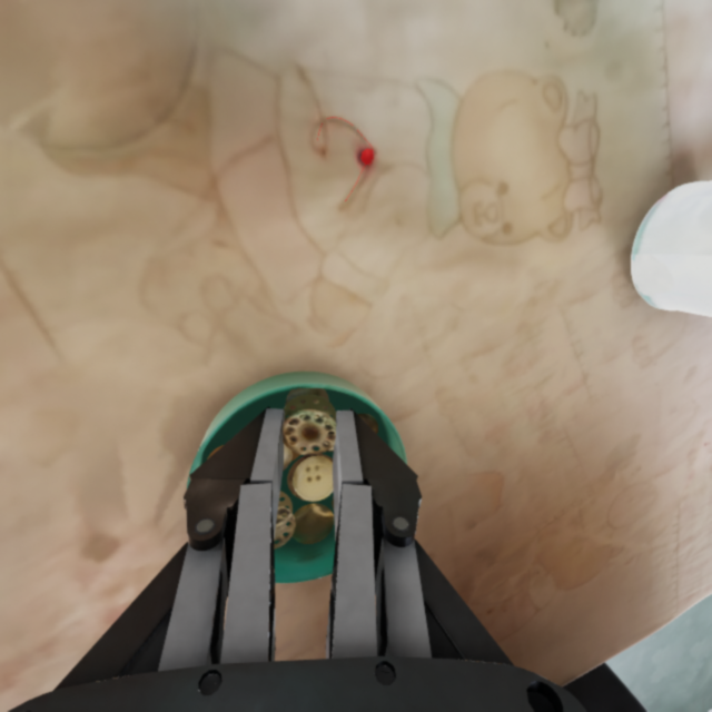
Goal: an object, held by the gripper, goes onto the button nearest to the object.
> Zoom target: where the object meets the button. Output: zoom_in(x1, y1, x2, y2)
zoom_in(250, 340, 370, 460)
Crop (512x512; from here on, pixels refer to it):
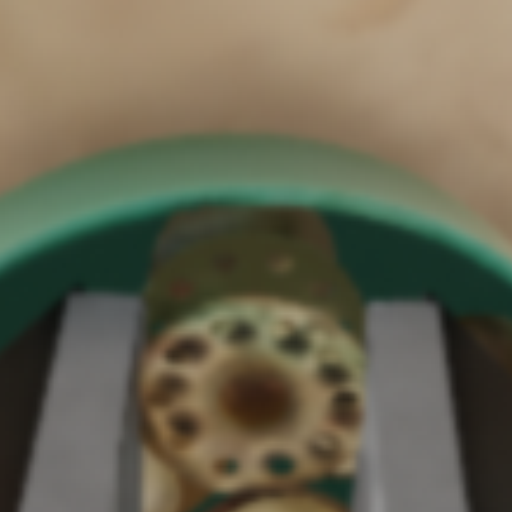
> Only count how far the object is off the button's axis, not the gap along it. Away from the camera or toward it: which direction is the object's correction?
Toward the camera.
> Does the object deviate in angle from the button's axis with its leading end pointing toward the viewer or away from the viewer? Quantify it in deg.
toward, 9°
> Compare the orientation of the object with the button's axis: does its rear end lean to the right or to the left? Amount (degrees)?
left, 13°
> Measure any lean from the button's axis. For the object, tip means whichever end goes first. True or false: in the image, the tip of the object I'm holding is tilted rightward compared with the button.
True
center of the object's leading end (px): (252, 327)
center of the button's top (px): (245, 276)
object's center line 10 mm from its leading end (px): (249, 396)
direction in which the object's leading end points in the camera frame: [-0.08, -0.44, 0.89]
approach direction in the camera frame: [-0.25, -0.24, 0.94]
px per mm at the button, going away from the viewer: 9.9
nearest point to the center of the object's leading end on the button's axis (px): (256, 307)
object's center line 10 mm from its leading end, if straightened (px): (268, 373)
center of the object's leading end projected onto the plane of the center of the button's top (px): (240, 295)
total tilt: 15°
